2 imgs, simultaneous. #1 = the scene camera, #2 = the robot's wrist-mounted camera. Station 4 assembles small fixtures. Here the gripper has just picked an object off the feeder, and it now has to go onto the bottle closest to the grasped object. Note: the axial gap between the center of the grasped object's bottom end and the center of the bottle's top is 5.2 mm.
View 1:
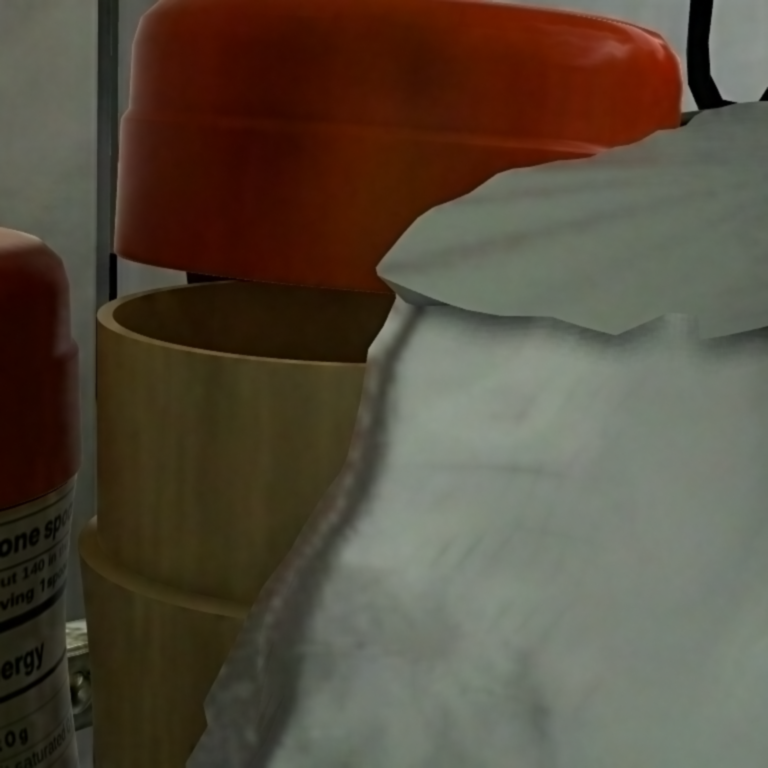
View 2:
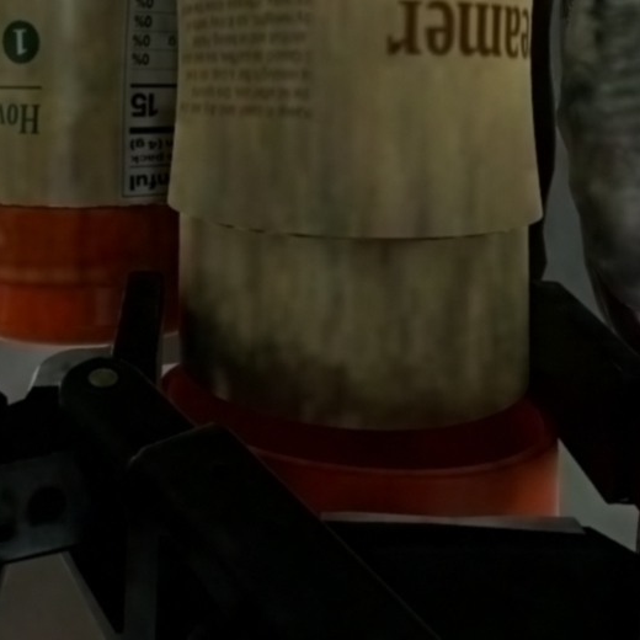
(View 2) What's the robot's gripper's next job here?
Tilt the object's rear end 5° to the far side, pivoting on its leading end. Move the object 6 mm to the far side. Then guide it straight on.
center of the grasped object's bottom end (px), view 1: (393, 273)
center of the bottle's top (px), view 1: (360, 316)
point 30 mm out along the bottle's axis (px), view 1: (368, 86)
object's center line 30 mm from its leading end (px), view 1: (410, 47)
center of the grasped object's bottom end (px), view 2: (348, 392)
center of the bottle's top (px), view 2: (348, 353)
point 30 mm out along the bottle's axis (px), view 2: (349, 505)
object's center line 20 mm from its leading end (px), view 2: (346, 502)
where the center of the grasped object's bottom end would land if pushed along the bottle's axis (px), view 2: (348, 365)
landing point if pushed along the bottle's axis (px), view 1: (392, 311)
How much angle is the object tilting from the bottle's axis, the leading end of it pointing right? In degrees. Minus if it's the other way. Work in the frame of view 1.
-2
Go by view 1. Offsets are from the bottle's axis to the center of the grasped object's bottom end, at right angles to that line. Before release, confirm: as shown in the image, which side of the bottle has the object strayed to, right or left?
Right
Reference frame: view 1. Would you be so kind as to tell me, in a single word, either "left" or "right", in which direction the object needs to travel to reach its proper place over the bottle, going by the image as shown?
left
